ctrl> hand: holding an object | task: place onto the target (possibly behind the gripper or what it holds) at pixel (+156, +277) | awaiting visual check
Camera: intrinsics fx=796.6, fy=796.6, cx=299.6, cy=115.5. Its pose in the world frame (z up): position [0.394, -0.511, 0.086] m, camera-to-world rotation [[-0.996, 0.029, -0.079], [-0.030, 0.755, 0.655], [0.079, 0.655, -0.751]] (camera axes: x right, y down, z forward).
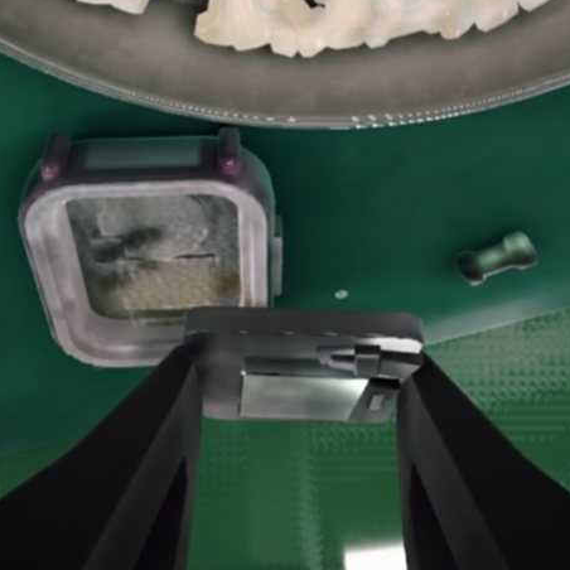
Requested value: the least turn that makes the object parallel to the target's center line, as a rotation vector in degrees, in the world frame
[14, -5, 0]
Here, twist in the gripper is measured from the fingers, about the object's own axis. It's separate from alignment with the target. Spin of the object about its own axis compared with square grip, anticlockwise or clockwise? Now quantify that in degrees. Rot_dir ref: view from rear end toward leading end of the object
1 degree clockwise
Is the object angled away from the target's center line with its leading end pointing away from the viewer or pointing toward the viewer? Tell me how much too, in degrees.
14 degrees toward
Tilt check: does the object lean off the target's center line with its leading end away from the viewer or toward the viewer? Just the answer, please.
toward
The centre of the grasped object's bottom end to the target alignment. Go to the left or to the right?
left
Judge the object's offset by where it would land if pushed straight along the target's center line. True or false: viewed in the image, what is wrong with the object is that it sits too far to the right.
True
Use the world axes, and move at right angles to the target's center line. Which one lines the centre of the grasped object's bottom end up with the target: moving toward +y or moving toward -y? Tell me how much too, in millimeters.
0.2 mm +y
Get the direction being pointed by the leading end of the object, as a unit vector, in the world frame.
[-0.09, -0.23, -0.97]
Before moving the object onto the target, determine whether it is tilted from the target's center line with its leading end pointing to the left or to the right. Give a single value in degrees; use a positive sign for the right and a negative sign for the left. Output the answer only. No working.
+5
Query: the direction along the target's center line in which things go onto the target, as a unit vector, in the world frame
[0.00, 0.00, -1.00]
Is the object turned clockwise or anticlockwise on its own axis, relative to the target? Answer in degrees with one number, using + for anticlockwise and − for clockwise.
+1
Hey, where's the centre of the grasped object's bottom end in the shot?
(300, 360)
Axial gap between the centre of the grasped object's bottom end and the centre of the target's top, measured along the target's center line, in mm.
15.5 mm
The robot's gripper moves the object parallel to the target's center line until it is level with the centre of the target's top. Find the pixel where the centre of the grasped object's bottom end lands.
(292, 270)
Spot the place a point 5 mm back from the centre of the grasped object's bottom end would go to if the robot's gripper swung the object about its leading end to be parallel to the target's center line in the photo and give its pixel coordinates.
(302, 393)
